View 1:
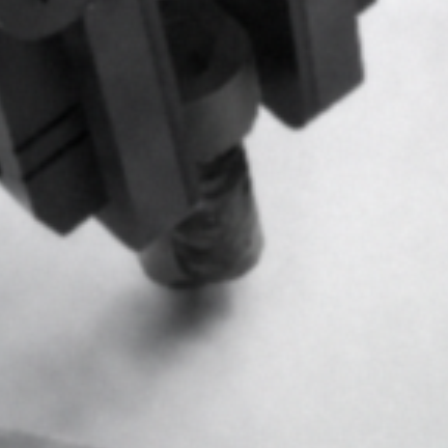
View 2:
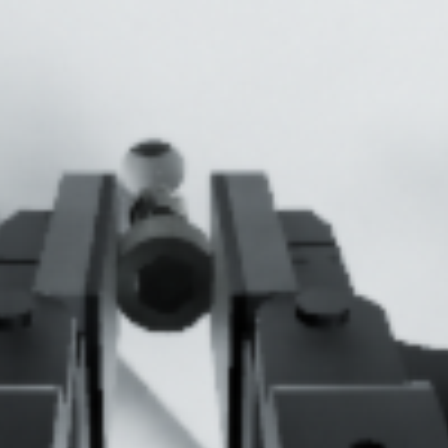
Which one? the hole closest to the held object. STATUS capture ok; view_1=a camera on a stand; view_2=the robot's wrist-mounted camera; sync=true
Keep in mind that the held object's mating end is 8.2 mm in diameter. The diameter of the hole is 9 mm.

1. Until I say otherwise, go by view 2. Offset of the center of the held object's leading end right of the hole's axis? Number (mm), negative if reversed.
0.4
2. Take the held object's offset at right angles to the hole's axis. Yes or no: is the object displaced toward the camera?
No
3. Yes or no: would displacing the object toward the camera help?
Yes
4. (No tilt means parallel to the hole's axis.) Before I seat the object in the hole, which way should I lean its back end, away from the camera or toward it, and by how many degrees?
Away from the camera, by 9 degrees.
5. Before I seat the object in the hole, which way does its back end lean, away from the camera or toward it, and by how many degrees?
Toward the camera, by 9 degrees.
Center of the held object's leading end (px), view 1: (220, 250)
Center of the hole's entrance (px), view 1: (183, 245)
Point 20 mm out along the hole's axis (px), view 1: (174, 128)
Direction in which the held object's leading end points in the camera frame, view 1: [0.13, 0.65, 0.75]
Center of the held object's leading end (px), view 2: (158, 212)
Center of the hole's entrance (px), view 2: (152, 170)
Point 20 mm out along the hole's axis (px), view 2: (156, 238)
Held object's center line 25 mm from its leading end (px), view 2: (164, 276)
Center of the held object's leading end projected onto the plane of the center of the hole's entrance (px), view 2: (157, 198)
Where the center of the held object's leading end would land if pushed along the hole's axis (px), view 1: (221, 273)
